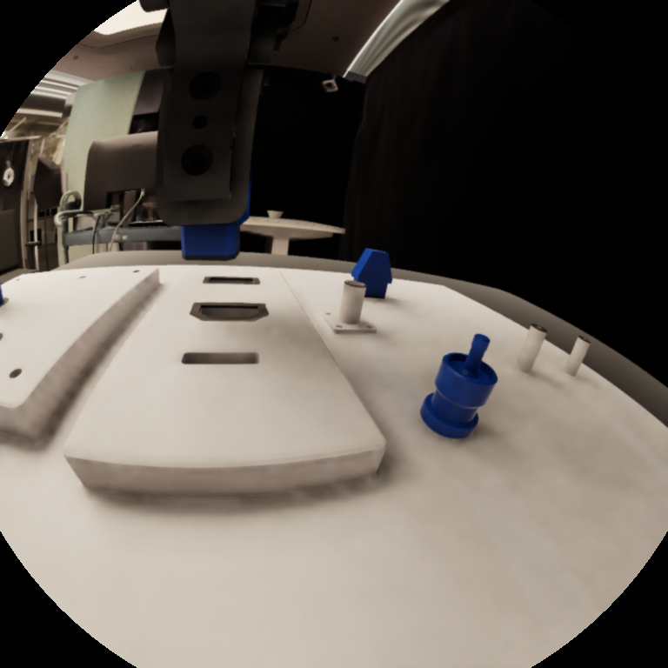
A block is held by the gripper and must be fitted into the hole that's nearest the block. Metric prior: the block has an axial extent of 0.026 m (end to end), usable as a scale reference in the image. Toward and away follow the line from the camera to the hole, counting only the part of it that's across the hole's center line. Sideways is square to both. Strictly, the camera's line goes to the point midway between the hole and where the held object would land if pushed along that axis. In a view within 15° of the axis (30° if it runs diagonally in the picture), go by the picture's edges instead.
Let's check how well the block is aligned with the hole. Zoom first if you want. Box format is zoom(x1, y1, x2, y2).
zoom(150, 200, 320, 370)
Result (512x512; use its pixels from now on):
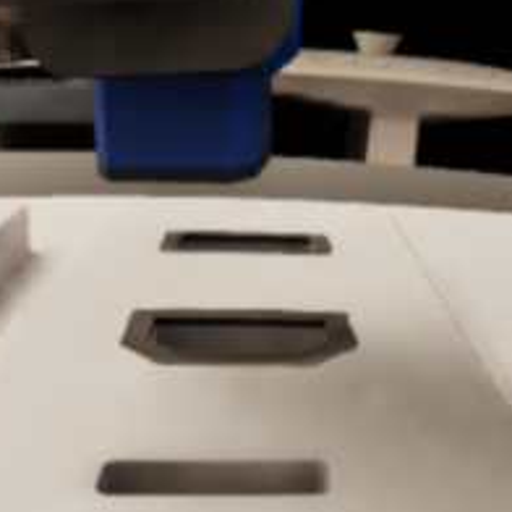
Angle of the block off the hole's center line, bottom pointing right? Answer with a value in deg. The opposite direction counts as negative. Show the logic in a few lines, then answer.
Bottom at (181, 169)
10 mm back along its center line: (178, 67)
If it were straight, that would be at (187, 65)
The difference has a component of 8.2 px left
At about 10.42 px/mm, that's 8.2 / 10.42 = 0.8 mm
Its top leans asin(0.8 / 10) = 5° that way, so its bottom points right
So: 5
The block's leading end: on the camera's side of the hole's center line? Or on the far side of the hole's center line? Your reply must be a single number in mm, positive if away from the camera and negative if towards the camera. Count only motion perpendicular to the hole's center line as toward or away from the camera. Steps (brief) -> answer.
Bottom at (181, 169), hole at (236, 334)
Gap along the axis ≈ 15.8 mm
Pushed straight in, it lands at (178, 323)
Its miss has a component of 11.6 px away from the camera
Scale that way ≈ 3.47 px/mm
Offset = 11.6 / 3.47 = 3.3 mm
So: 3.3
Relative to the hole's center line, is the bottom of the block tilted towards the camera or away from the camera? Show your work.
If it were straight, the block would be seen about 81° from end-on
It's seen about 73° from end-on
Its top leans 81 - 73 = 8° towards the camera, so its bottom points away from the camera
So: Away
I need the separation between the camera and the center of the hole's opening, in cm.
8.2 cm
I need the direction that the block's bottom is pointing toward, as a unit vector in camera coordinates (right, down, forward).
[-0.14, 0.83, 0.54]
